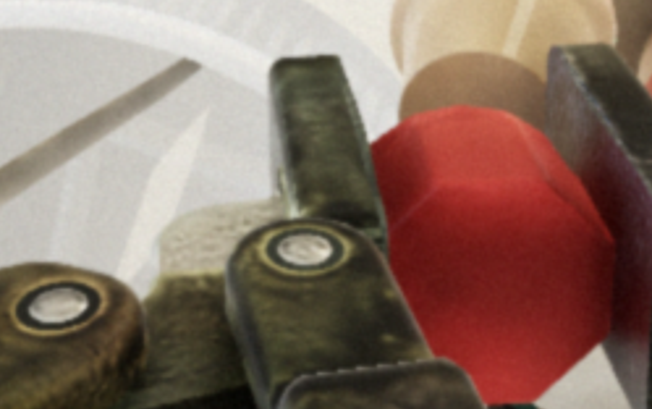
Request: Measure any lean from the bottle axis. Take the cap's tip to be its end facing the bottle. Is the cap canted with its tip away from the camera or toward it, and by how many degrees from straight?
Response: Tip away from the camera, 10°

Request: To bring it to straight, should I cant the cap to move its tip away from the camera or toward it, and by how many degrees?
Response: Tip toward the camera, 10°

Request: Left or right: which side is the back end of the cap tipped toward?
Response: Right

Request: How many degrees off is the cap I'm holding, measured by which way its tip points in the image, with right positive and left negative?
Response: -17°
